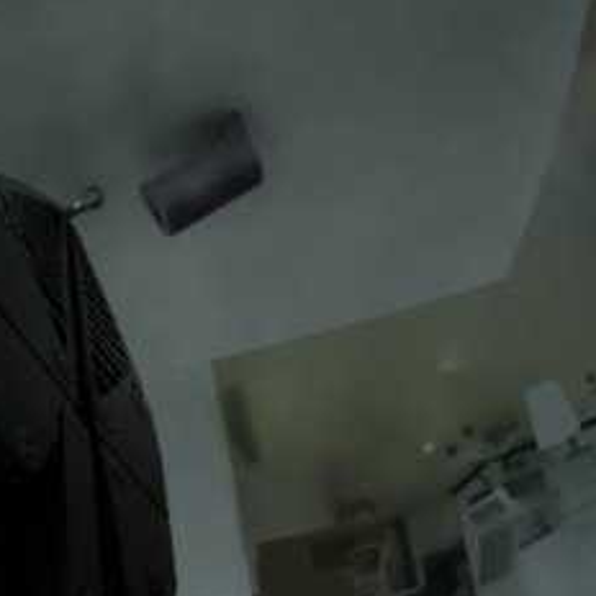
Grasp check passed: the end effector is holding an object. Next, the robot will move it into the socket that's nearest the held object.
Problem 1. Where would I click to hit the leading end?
[103, 189]
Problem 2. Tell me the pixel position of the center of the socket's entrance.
[154, 211]
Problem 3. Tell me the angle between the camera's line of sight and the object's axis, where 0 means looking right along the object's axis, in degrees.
82.5°
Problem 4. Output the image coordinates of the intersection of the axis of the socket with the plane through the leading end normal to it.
[125, 228]
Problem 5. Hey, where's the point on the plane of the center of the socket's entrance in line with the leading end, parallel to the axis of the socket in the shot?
[132, 172]
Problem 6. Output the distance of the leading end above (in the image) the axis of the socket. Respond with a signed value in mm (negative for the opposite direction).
11.1
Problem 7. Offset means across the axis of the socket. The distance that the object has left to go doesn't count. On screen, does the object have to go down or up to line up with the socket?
Down
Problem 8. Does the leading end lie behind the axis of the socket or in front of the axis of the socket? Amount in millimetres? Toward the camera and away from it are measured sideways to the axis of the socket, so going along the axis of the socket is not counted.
Hard to tell from this view: probably between 4.0 mm in front and 9.0 mm behind. I'd look again from closer, or from another side.
